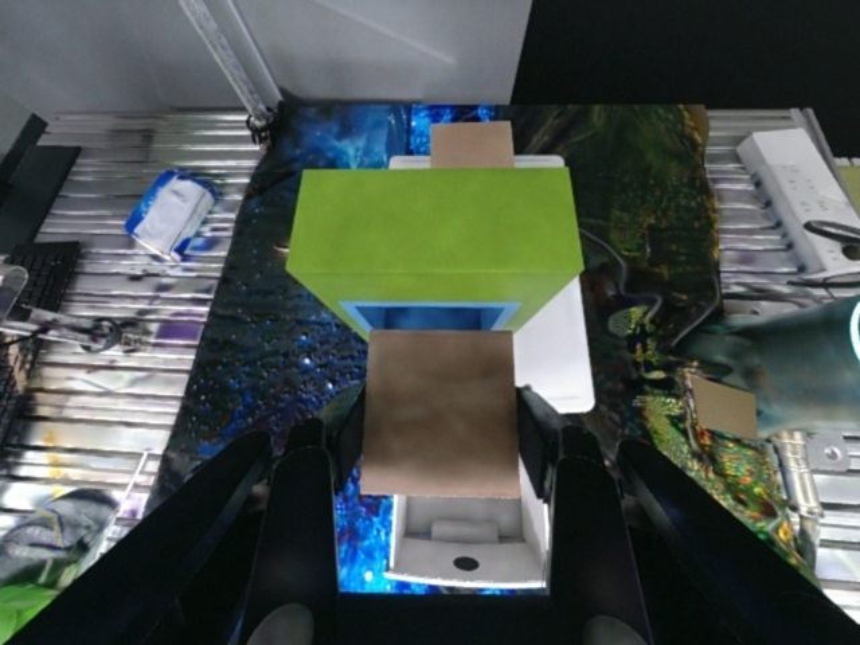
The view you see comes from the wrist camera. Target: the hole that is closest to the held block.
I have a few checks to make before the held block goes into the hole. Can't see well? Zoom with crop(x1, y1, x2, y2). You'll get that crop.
crop(260, 250, 550, 540)
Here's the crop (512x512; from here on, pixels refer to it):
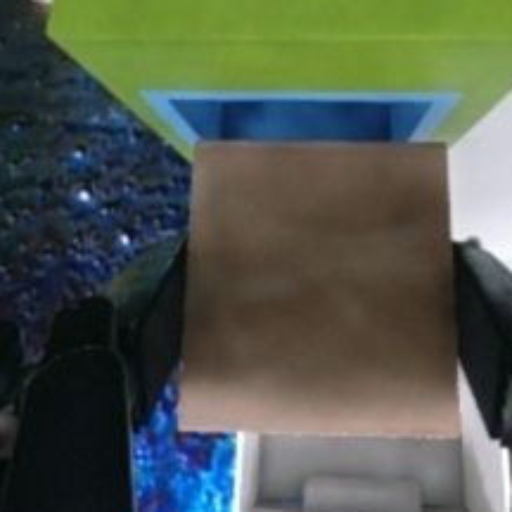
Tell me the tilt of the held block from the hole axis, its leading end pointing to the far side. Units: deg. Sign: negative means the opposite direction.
-5
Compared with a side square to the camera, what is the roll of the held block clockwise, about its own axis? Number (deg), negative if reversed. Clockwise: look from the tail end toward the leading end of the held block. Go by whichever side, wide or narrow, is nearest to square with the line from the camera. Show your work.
Across its leading end, its midline runs from (218, 158) to (419, 160)
Square to the camera, that would run from (219, 159) to (419, 160)
So it's rolled about 1° clockwise
=> 1
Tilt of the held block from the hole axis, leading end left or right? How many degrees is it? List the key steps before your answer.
Leading end at (318, 159)
50 mm back along its center line: (317, 351)
If it were straight, that would be at (317, 354)
The difference has a component of 0.4 px right
At about 3.92 px/mm, that's 0.4 / 3.92 = 0.1 mm
Its tail end leans asin(0.1 / 50) = 0° that way
=> 0 deg
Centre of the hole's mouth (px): (303, 137)
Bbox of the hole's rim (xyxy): [166, 99, 434, 163]
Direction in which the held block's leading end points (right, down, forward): [0.01, -0.98, 0.21]
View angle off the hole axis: 75 deg
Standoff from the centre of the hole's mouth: 5.4 mm
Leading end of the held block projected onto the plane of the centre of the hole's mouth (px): (318, 141)
